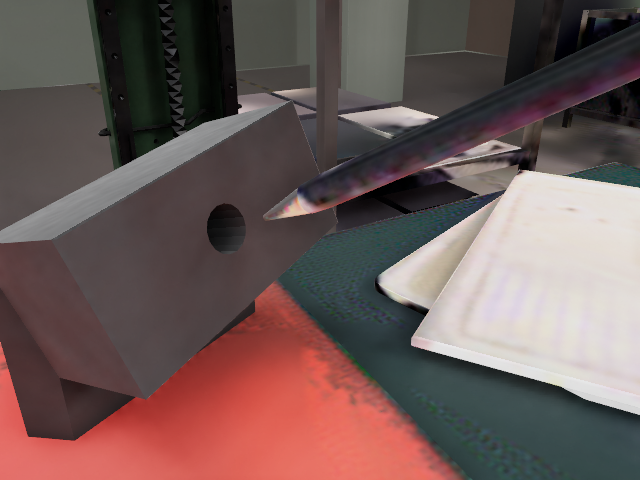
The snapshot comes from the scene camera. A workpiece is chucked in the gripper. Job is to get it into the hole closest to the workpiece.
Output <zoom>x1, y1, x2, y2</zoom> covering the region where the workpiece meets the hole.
<zoom>180, 130, 380, 330</zoom>
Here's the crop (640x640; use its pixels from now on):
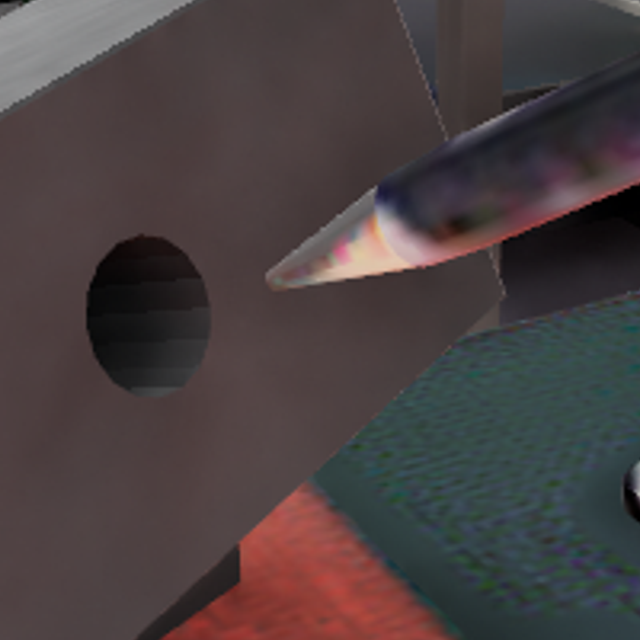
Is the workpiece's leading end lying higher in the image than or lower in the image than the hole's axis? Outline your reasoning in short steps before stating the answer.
Leading end at [272, 280], hole at [150, 316]
Gap along the axis ≈ 10.8 mm
Pushed straight in, it lands at [178, 288]
Its miss has a component of 25.7 px toward the top of the picture
Scale that way ≈ 12.51 px/mm
Offset = 25.7 / 12.51 = 2.1 mm
Answer: Higher
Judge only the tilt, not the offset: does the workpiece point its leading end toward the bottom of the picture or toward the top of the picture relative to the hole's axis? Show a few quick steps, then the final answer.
Leading end at [272, 280]
20 mm back along its center line: [471, 191]
If it were straight, that would be at [475, 263]
The difference has a component of 72.8 px toward the top of the picture
At about 14.28 px/mm, that's 72.8 / 14.28 = 5.1 mm
Its rear end leans asin(5.1 / 20) = 15° that way, so its leading end points toward the bottom of the picture
Answer: Down
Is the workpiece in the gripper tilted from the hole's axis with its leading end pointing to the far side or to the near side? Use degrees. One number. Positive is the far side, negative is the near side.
-3
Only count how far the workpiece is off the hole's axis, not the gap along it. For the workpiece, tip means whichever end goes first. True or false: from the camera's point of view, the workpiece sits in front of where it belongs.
False
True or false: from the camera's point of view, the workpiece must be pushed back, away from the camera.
False
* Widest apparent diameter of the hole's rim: 162 px
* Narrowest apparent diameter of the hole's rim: 123 px
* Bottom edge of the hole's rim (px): [157, 398]
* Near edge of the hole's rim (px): [85, 322]
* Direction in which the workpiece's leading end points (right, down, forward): [-0.76, 0.29, 0.59]
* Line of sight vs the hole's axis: 41°
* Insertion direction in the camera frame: [-0.77, 0.03, 0.64]
